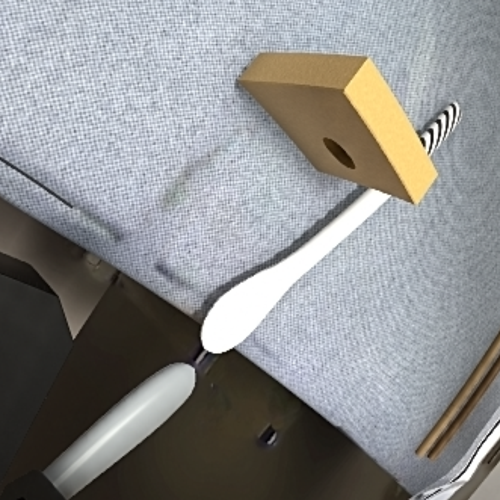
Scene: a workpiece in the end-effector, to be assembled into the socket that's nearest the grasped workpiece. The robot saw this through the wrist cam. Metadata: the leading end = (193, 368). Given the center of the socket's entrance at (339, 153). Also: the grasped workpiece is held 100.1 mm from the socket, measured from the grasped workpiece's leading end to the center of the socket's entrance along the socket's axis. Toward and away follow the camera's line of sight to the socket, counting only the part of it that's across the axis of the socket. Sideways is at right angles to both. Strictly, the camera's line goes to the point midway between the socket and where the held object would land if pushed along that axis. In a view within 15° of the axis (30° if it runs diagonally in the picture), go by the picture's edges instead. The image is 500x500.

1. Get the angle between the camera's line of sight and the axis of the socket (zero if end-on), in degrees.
67
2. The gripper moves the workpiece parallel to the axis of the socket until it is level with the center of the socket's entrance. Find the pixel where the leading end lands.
(348, 162)
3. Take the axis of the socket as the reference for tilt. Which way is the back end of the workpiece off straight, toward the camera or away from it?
Toward the camera, by 23°.
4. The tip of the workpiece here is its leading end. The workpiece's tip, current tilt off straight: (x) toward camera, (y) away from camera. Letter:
y
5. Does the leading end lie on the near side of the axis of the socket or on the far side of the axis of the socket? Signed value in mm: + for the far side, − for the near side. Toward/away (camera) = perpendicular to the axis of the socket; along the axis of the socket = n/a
2
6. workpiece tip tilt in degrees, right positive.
11
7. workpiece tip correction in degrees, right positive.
-11
